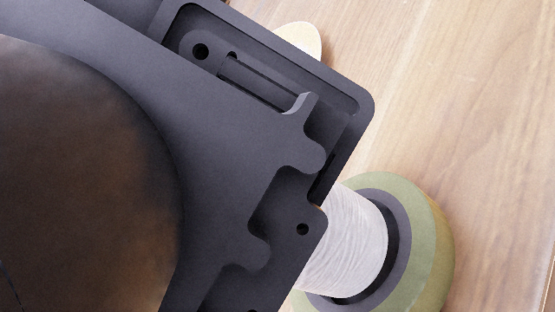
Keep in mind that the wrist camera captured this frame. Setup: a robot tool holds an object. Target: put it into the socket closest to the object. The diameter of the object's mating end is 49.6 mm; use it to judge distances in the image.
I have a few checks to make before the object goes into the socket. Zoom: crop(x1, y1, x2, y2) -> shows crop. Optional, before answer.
crop(300, 122, 490, 312)
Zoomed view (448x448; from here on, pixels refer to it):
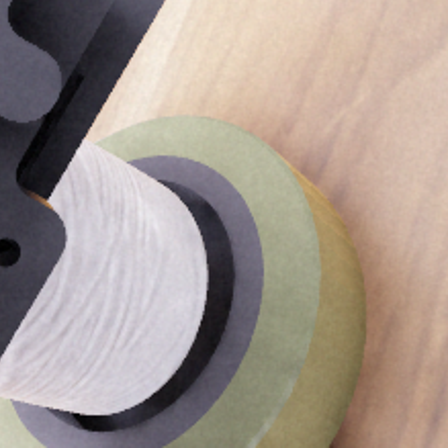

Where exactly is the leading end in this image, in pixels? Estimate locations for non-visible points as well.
[114, 293]

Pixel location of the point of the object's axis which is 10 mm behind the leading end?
[81, 280]

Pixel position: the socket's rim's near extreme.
[212, 356]

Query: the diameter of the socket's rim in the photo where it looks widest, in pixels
265

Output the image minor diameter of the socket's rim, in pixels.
196

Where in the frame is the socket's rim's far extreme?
[45, 251]

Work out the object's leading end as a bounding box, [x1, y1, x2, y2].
[33, 185, 211, 412]

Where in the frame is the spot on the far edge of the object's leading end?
[47, 252]

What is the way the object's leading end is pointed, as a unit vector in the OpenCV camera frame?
[0.76, 0.39, 0.53]

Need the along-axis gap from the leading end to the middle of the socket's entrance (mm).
4.0

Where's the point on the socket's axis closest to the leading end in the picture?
[105, 290]

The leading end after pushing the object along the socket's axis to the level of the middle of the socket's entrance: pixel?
[126, 301]

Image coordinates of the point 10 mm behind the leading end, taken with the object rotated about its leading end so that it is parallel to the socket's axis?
[83, 274]

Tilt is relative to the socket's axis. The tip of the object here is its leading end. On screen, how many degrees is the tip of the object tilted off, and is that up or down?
7.4°, up

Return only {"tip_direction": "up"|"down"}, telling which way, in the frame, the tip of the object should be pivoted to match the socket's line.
{"tip_direction": "down"}

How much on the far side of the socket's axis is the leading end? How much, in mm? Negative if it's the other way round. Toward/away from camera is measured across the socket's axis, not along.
-2.7

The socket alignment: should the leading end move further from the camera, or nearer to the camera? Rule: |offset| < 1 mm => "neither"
further

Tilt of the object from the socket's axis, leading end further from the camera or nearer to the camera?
further

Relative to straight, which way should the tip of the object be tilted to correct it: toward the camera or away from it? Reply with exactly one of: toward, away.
toward
